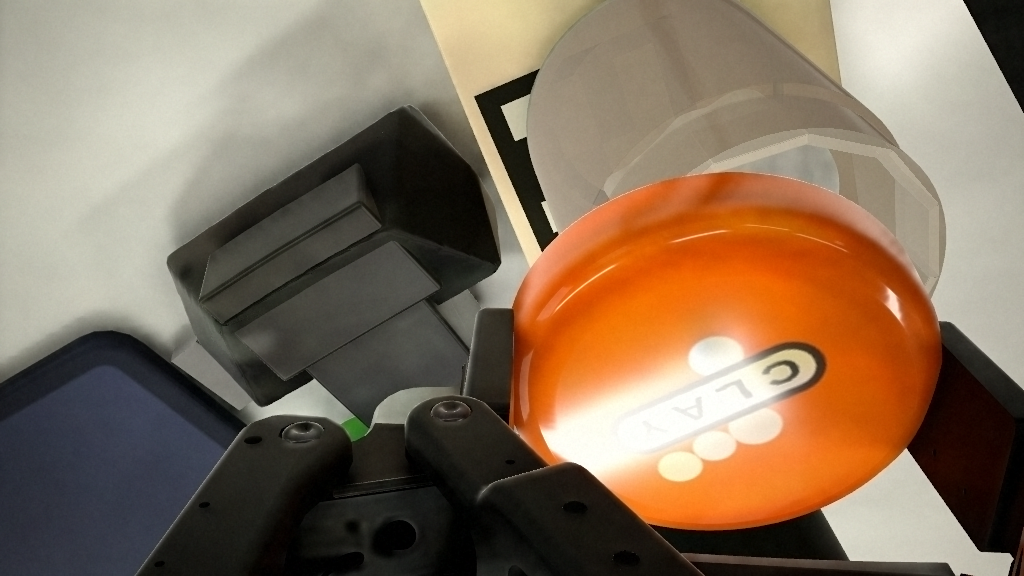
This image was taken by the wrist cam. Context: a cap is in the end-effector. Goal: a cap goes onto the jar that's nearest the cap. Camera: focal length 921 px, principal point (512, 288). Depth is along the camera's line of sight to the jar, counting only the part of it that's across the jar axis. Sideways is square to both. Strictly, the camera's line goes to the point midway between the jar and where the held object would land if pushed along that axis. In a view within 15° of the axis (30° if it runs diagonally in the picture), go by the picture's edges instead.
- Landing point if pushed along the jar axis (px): (688, 306)
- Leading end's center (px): (709, 345)
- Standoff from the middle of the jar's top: 12.3 mm
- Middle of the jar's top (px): (778, 292)
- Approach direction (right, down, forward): [-0.15, -0.55, 0.82]
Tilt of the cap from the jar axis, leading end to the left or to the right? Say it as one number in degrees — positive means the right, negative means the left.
12
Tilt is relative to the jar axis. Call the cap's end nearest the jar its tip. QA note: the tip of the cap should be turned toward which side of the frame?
Left
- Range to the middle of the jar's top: 18.3 cm
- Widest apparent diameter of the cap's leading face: 418 px
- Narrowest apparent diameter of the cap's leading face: 306 px
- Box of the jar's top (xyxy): [615, 138, 940, 419]
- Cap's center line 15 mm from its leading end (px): (720, 405)
